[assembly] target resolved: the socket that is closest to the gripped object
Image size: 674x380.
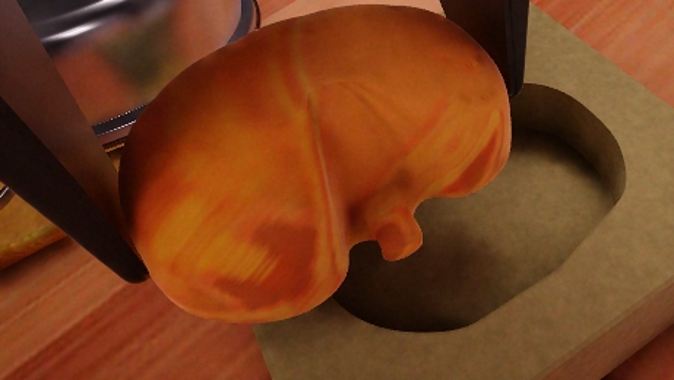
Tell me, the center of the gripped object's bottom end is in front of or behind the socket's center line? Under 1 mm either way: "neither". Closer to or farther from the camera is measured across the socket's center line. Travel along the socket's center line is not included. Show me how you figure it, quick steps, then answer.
Leading end at (338, 167), socket at (468, 182)
Gap along the axis ≈ 12.3 mm
Pushed straight in, it lands at (351, 208)
Its miss has a component of 1.4 px toward the viewer
Scale that way ≈ 4.08 px/mm
Offset = 1.4 / 4.08 = 0.3 mm
Final answer: neither
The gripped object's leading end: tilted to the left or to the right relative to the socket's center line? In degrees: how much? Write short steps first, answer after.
Leading end at (338, 167)
20 mm back along its center line: (307, 80)
If it were straight, that would be at (311, 82)
The difference has a component of 3.1 px to the left
At about 6.74 px/mm, that's 3.1 / 6.74 = 0.5 mm
Its back end leans asin(0.5 / 20) = 1° that way, so its leading end points to the right
Final answer: right, 1°
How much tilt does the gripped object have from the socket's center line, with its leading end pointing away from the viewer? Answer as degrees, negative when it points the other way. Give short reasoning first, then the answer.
Leading end at (338, 167)
20 mm back along its center line: (307, 80)
If it were straight, that would be at (311, 82)
The difference has a component of 3.1 px away from the viewer
At about 4.22 px/mm, that's 3.1 / 4.22 = 0.7 mm
Its back end leans asin(0.7 / 20) = 2° that way, so its leading end points toward the viewer
Final answer: -2
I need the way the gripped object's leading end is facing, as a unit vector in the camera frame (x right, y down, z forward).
[0.08, 0.72, 0.69]
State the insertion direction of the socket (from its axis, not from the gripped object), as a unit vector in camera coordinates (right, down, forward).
[0.05, 0.70, 0.71]
